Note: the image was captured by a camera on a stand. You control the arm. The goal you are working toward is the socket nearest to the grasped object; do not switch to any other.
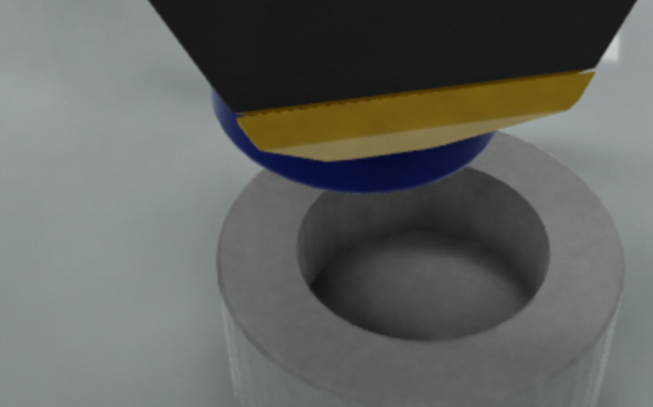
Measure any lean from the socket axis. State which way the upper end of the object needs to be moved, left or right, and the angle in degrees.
Left, 3 degrees

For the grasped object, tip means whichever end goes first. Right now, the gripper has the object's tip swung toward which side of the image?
Left

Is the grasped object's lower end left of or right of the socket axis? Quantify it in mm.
Left, 11.0 mm

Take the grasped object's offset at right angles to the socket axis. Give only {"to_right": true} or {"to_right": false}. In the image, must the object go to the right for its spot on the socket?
{"to_right": true}

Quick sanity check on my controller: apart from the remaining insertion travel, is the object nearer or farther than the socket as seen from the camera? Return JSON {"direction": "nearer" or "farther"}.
{"direction": "nearer"}

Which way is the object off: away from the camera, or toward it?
toward
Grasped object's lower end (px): x=359, y=102
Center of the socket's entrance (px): x=424, y=243
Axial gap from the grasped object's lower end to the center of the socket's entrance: 33.0 mm
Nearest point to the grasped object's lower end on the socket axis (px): x=431, y=94
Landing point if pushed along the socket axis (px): x=361, y=252
